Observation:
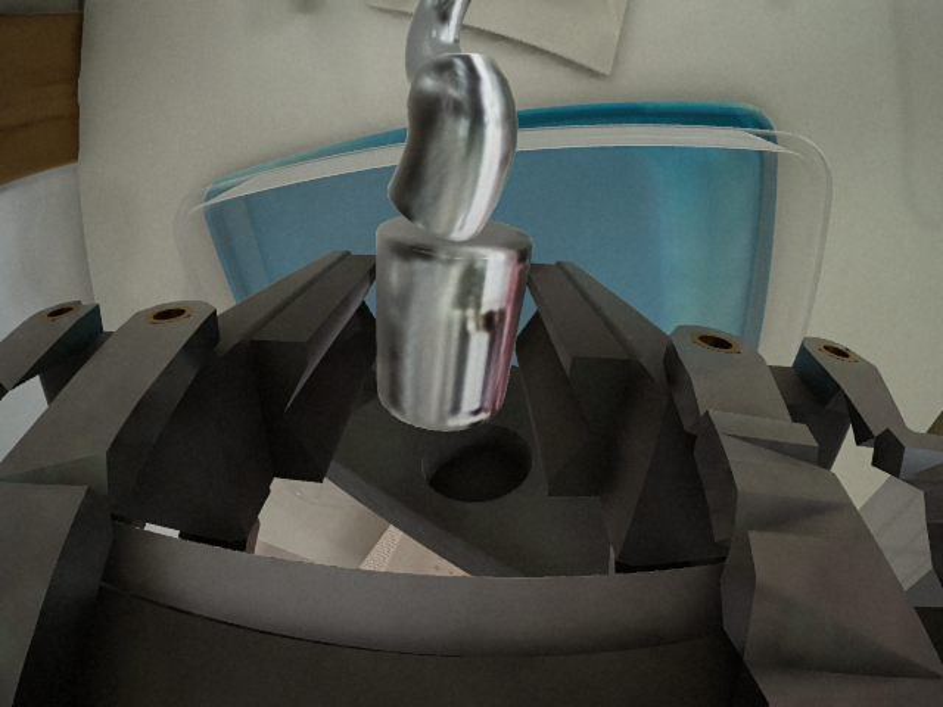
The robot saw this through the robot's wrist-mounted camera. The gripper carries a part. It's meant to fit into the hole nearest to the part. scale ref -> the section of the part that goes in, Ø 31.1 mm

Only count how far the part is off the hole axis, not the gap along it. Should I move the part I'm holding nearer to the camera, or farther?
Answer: I should move it farther.
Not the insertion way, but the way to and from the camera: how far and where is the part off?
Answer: 5.9 mm too close to the camera
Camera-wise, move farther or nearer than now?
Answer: Farther
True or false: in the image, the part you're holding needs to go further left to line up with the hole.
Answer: False
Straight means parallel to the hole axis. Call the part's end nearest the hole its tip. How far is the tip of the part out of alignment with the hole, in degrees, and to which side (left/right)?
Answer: 11 degrees, left
